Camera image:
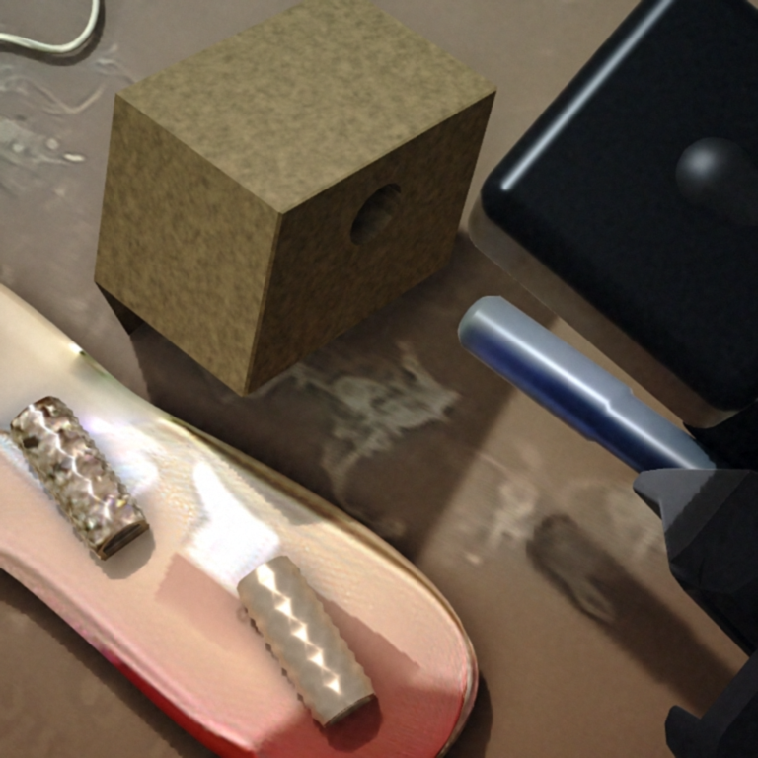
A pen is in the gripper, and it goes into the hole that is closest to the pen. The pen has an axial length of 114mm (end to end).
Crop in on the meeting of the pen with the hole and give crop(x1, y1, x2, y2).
crop(270, 40, 740, 510)
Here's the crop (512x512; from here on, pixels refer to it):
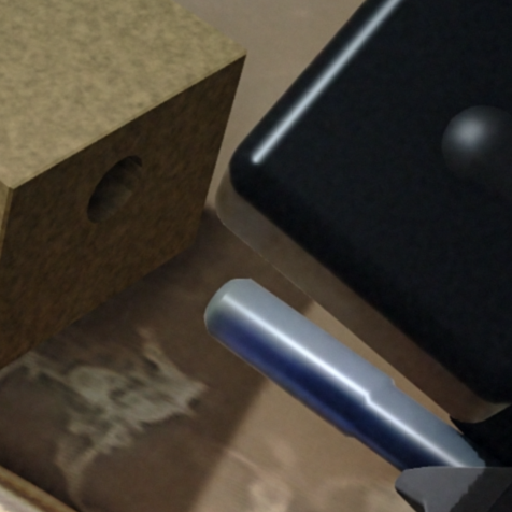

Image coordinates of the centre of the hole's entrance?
(114, 189)

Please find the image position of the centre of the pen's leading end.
(221, 300)

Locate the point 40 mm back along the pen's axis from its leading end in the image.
(394, 426)

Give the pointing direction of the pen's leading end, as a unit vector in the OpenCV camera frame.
[-0.73, -0.56, 0.39]

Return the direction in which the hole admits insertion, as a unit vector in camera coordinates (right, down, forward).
[-0.74, -0.56, 0.37]

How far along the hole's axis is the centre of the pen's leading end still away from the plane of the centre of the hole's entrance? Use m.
0.0265 m

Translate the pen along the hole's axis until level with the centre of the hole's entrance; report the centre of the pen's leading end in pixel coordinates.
(113, 222)

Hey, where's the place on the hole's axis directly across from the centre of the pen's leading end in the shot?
(225, 268)

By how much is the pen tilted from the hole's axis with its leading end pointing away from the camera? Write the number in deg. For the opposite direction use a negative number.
1

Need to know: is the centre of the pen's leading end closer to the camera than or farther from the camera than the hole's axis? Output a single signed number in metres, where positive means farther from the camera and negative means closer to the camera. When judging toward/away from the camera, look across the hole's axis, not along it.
0.0081
